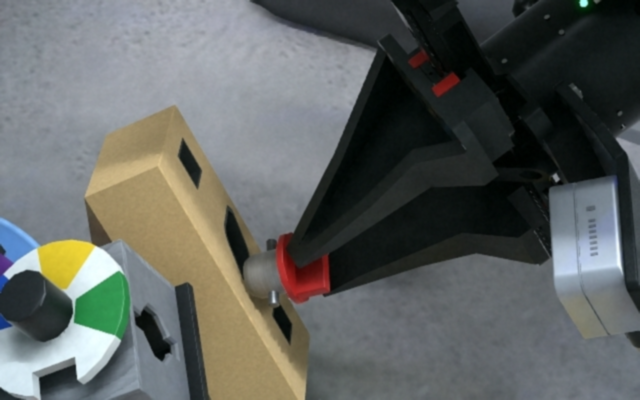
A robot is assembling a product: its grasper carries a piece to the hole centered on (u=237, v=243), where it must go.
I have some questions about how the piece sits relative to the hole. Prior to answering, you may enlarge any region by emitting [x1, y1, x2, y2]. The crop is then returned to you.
[160, 140, 420, 400]
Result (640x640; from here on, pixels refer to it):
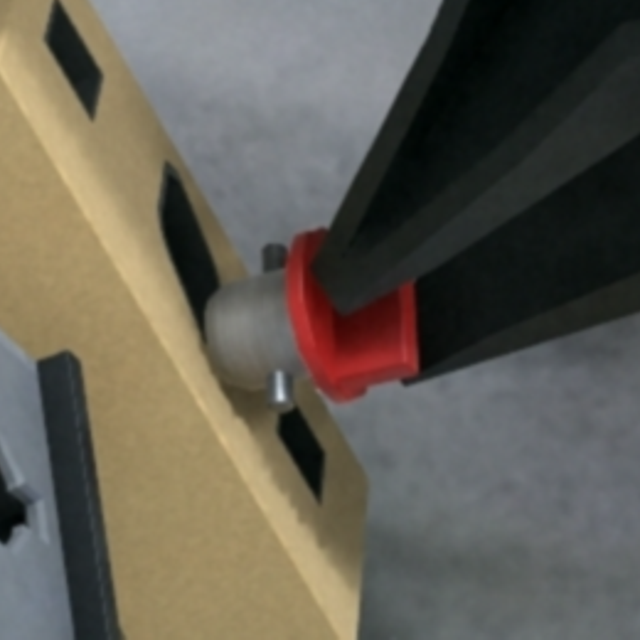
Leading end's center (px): (223, 339)
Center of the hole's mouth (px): (190, 255)
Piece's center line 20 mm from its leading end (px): (344, 311)
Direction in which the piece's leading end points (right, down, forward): [-0.92, 0.22, 0.33]
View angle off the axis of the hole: 72.7°
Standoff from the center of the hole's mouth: 1.9 mm
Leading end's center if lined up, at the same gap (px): (201, 251)
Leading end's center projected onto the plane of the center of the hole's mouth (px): (212, 344)
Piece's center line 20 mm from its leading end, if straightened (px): (342, 291)

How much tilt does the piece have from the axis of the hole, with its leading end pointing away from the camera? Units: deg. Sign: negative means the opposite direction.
5.2

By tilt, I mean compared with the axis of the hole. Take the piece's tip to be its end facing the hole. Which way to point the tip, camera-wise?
Toward the camera.

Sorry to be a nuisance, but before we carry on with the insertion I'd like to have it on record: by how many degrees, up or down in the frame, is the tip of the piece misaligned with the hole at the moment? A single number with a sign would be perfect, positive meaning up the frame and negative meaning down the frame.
+8.3°

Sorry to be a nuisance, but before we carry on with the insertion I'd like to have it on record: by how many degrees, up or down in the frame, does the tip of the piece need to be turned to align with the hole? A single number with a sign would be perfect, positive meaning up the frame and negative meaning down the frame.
-8.3°

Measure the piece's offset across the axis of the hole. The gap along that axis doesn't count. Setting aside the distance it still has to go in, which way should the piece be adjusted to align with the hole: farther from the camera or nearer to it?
Farther
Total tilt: 9.8°
